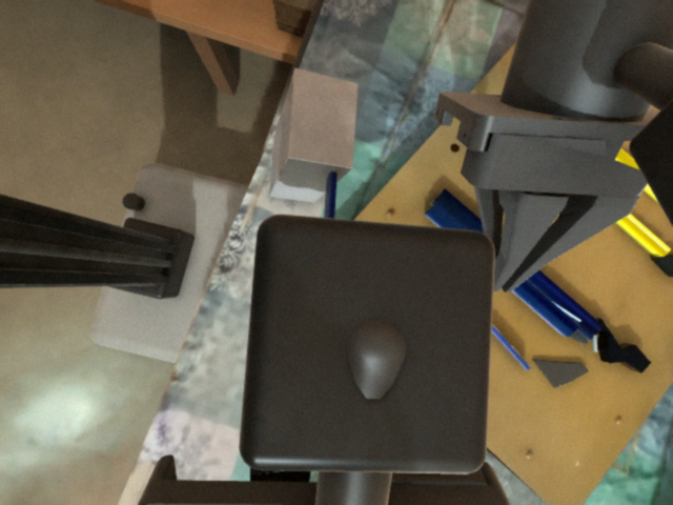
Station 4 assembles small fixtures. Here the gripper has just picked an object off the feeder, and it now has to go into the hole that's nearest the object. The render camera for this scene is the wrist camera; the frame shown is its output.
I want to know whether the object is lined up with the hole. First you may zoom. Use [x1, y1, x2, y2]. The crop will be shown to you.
[310, 140, 420, 250]
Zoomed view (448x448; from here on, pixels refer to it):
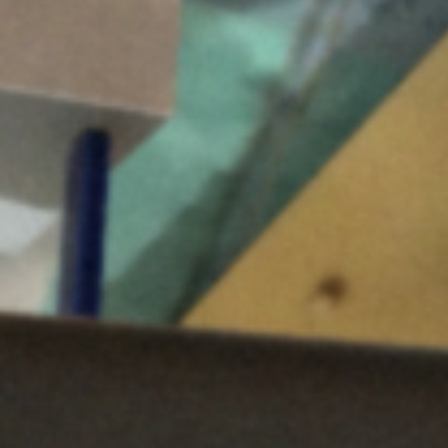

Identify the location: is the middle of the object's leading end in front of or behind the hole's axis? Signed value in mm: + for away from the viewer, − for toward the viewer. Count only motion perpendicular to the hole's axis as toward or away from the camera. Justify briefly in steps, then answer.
Leading end at [89, 143], hole at [97, 140]
Gap along the axis ≈ 1.9 mm
Pushed straight in, it lands at [90, 131]
Its miss has a component of 8.1 px toward the viewer
Scale that way ≈ 1.99 px/mm
Offset = 8.1 / 1.99 = 4.1 mm
Final answer: -4.1

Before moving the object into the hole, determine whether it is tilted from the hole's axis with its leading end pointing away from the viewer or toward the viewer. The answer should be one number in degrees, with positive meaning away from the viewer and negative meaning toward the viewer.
+9
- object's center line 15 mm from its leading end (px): [83, 230]
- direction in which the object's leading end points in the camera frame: [0.05, -0.97, 0.25]
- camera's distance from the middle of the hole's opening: 22.9 cm
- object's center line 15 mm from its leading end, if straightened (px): [83, 235]
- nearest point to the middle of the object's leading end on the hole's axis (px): [96, 152]
